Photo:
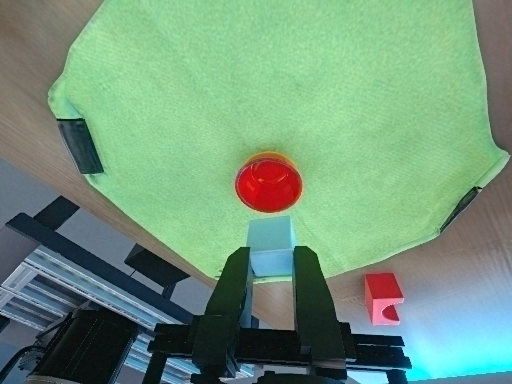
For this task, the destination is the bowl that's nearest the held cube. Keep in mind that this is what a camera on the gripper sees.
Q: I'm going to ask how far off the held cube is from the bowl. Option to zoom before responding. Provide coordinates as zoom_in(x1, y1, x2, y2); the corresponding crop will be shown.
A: zoom_in(190, 110, 370, 290)
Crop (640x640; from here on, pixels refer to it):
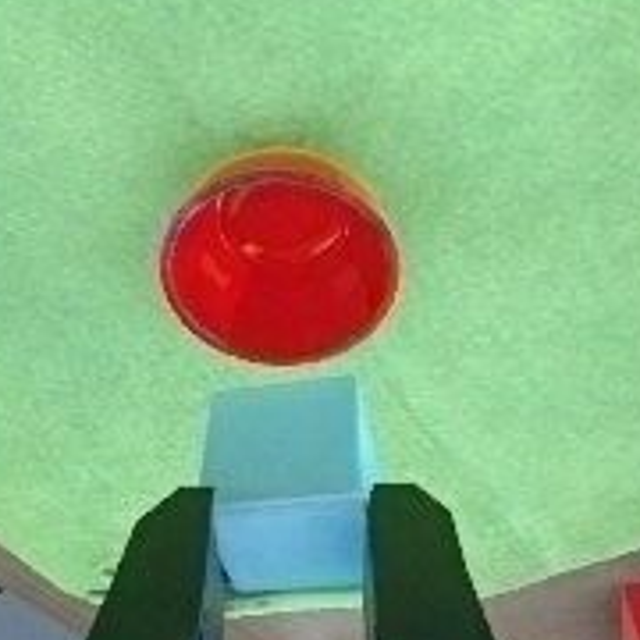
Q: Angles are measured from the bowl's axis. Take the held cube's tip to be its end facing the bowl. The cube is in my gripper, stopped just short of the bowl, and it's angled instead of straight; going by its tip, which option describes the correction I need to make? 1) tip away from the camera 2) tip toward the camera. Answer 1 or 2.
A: 1
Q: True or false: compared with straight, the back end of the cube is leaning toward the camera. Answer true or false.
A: false
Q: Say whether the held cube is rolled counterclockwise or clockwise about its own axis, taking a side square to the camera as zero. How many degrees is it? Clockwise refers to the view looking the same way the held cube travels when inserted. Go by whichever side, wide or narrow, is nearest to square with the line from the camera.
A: 13° counterclockwise
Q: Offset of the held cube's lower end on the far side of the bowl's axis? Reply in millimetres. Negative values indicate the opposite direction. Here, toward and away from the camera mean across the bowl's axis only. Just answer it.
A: +8
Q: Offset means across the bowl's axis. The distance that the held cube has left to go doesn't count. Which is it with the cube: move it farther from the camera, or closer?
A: Move it closer to the camera, 8 mm.
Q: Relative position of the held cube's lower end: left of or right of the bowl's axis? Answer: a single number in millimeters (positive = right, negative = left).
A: +5
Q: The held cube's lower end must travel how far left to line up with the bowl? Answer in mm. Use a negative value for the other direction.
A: +5
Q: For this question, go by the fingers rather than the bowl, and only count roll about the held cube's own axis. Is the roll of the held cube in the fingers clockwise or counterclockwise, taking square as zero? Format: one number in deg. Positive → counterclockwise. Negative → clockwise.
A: +10
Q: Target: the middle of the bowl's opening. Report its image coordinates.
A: (277, 278)
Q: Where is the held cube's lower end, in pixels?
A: (296, 426)
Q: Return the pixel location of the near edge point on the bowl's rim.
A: (283, 182)
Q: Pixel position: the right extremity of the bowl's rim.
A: (387, 285)
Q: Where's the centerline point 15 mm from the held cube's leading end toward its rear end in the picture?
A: (294, 501)
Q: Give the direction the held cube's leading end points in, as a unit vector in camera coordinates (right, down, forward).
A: [0.08, -0.65, 0.75]
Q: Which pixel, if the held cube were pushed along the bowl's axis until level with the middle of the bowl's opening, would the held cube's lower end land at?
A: (301, 311)
